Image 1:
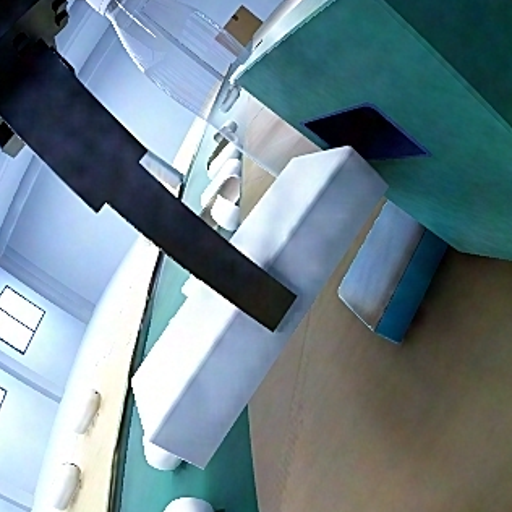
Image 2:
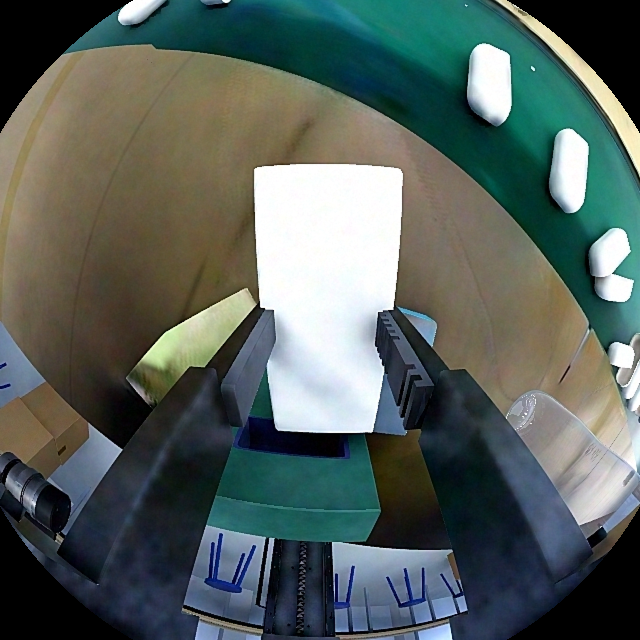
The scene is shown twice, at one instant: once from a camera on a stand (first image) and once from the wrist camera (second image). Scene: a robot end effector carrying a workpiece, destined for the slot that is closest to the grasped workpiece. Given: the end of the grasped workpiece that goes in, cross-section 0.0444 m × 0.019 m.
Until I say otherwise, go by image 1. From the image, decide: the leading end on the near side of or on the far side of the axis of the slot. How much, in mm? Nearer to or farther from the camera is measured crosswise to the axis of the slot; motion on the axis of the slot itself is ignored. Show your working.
Image 1: leading end at (337, 168), slot at (357, 137)
Image 2: leading end at (324, 419), slot at (292, 437)
Let g be the gap along the axis, d the offset away from image 1's camera, and s the offset to the right in image 1
s ≈ -0.5 mm
In image 1 it looks 12.9 mm out along the axis: 0.94 g + 0.34 d = 12.9
In image 2 it looks 14.8 mm across the axis (right is positive): 0.95 d - 0.3 s = 14.8
Solving: g = 8.1 mm, d = 15.4 mm
=> 15.4 mm to the far side
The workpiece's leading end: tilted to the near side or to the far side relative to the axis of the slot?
far side
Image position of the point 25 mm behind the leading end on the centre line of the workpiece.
(296, 224)
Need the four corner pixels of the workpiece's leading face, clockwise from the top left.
(293, 156), (351, 141), (391, 182), (326, 188)
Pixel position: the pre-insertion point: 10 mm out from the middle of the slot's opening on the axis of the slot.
(342, 162)
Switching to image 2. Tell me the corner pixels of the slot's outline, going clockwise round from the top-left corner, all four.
(248, 416), (341, 425), (345, 457), (236, 446)
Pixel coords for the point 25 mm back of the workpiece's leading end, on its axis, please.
(325, 377)
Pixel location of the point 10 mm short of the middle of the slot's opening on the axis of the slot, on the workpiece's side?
(293, 421)
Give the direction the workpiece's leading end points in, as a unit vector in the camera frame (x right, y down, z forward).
[0.00, 0.92, 0.38]
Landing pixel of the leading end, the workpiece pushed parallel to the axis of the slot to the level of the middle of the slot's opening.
(322, 432)
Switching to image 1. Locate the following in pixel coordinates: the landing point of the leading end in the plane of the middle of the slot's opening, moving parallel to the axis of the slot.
(349, 148)
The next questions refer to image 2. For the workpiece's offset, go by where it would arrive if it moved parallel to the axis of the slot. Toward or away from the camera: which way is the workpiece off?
Away from the camera
